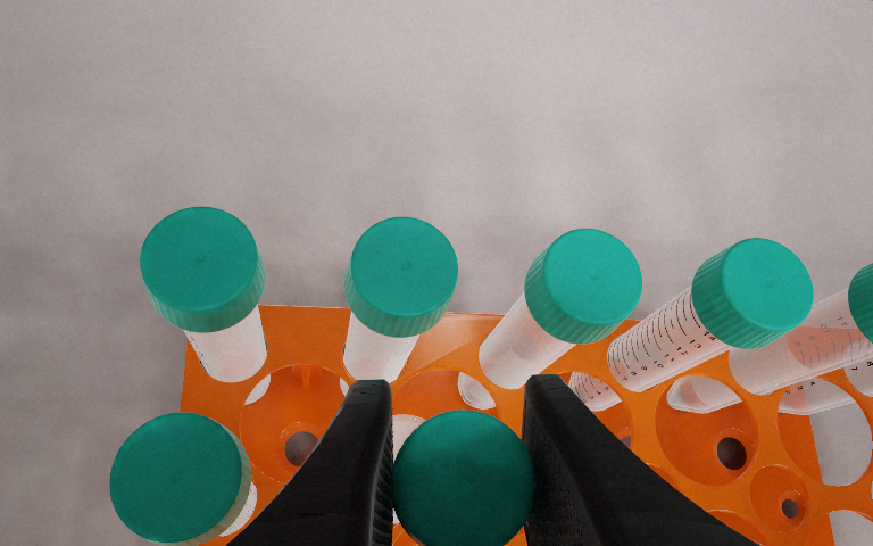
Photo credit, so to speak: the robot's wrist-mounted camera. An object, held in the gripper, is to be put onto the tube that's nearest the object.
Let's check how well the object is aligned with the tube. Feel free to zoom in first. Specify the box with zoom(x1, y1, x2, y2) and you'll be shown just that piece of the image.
zoom(240, 196, 590, 546)
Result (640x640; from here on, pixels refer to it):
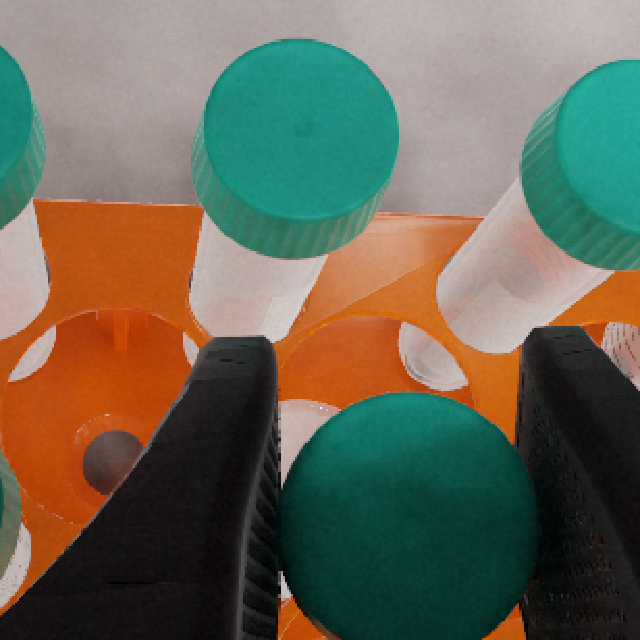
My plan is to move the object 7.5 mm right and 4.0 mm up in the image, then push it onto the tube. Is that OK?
No. That move goes the wrong way. Tilt the object's back end 8.3° right and 2.6° up in the image, pivoting on its leading end. Move the object 7.5 mm left and 4.0 mm up in the image. Then push it straight on.
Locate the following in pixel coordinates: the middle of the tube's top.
(299, 490)
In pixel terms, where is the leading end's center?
(403, 527)
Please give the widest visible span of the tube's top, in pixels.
187 px
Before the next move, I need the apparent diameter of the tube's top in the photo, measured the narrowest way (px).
178 px
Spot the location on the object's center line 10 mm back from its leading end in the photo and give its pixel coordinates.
(409, 521)
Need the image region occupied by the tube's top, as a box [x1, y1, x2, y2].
[207, 400, 387, 586]
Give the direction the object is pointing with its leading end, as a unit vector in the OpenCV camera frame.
[-0.02, 0.32, 0.95]
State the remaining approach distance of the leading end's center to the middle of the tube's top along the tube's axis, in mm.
Unclear from nearly end-on: probably 6 to 20 mm. A side view would help.
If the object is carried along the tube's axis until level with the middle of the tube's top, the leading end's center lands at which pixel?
(381, 537)
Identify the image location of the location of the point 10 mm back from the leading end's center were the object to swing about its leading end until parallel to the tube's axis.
(428, 516)
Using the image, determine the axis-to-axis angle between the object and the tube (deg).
8.7°
